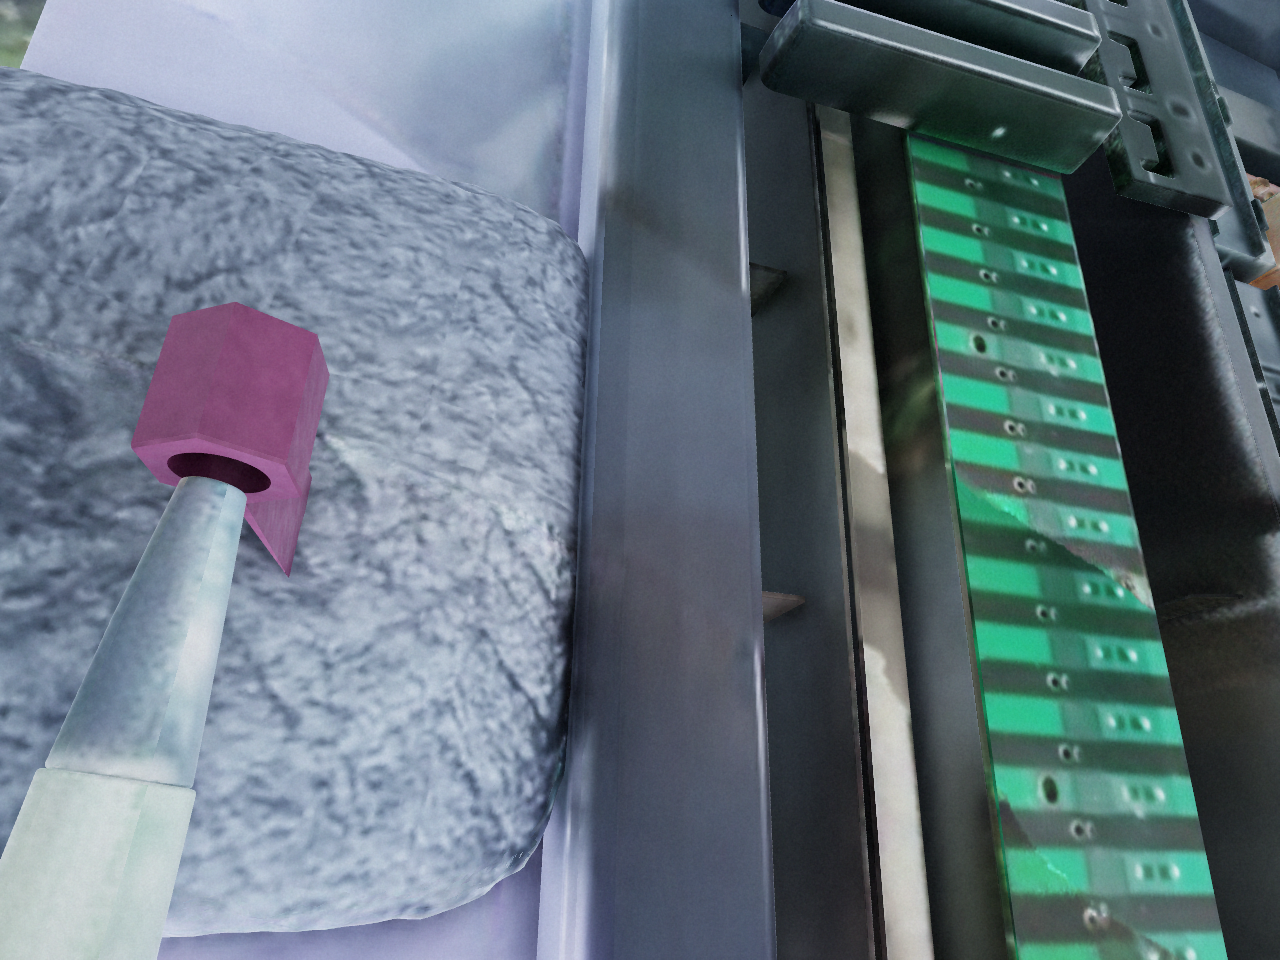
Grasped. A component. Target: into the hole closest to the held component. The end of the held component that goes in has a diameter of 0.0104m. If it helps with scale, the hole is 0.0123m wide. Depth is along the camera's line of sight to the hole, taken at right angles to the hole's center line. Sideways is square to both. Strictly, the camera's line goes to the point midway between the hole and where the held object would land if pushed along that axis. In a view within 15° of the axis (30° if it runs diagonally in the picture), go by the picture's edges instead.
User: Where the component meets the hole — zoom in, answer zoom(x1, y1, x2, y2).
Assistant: zoom(0, 390, 400, 790)
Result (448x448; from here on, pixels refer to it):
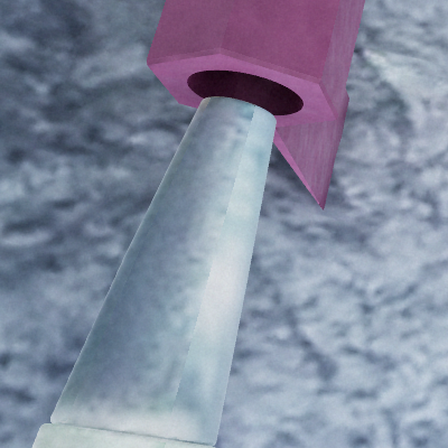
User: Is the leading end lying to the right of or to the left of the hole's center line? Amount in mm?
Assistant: 0 mm
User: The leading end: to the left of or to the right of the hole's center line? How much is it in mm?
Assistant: 0 mm
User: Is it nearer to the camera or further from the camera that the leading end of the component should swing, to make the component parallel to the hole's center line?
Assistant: Further
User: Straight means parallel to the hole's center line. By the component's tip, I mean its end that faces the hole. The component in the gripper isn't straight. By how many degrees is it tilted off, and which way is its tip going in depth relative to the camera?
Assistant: 2°, tip toward the camera
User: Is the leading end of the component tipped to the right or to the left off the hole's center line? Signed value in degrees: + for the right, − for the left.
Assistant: 4
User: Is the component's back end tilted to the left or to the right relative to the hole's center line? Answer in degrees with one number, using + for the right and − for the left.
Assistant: -4
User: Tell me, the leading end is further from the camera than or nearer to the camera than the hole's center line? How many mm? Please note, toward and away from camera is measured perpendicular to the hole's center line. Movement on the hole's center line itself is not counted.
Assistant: 0 mm
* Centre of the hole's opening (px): (246, 94)
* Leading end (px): (240, 109)
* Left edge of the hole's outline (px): (187, 80)
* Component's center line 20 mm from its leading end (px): (178, 282)
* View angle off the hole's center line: 69°
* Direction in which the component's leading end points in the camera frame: [0.13, -0.90, 0.41]
